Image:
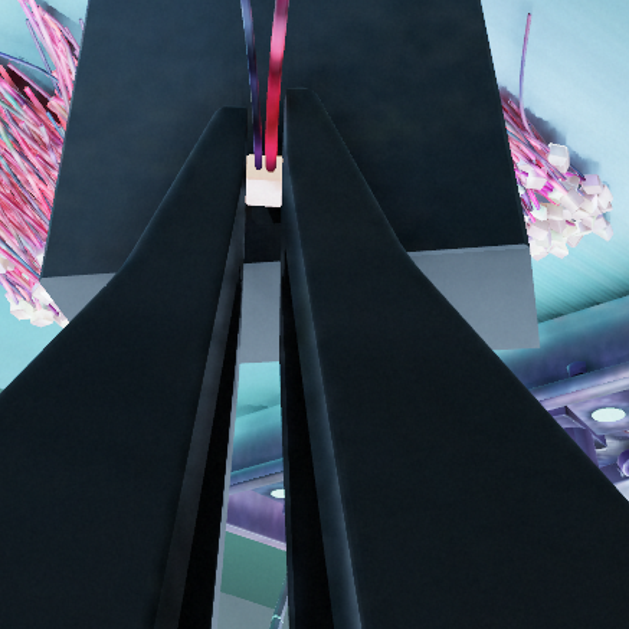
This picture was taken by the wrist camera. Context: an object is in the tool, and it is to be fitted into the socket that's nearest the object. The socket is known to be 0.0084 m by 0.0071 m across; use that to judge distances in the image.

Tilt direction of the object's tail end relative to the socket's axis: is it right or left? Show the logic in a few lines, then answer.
Leading end at [264, 194]
30 mm back along its center line: [266, 32]
If it were straight, that would be at [200, 38]
The difference has a component of 63.0 px right
At about 10.47 px/mm, that's 63.0 / 10.47 = 6.0 mm
Its tail end leans asin(6.0 / 30) = 12° that way, so its leading end points left
=> Right
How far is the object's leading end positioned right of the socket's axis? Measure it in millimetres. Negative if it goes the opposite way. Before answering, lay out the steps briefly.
Leading end at [264, 194], socket at [287, 191]
Gap along the axis ≈ 1.0 mm
Pushed straight in, it lands at [266, 198]
Its miss has a component of 22.2 px left
Scale that way ≈ 8.78 px/mm
Offset = 22.2 / 8.78 = 2.5 mm
=> -2.5
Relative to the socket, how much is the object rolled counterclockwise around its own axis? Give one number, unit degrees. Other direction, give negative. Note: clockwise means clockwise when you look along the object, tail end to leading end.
-3
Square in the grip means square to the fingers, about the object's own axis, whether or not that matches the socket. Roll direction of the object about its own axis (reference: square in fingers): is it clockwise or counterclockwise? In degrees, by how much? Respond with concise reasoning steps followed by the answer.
Across its leading end, its midline runs from [245, 192] to [283, 195]
Square in the fingers, that would run from [245, 193] to [283, 195]
So it's rolled about 1° clockwise
=> Clockwise, 1°
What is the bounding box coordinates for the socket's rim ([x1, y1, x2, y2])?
[251, 159, 325, 225]
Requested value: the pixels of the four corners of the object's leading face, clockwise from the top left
[246, 179], [284, 182], [283, 209], [244, 206]
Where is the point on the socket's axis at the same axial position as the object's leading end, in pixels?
[285, 187]
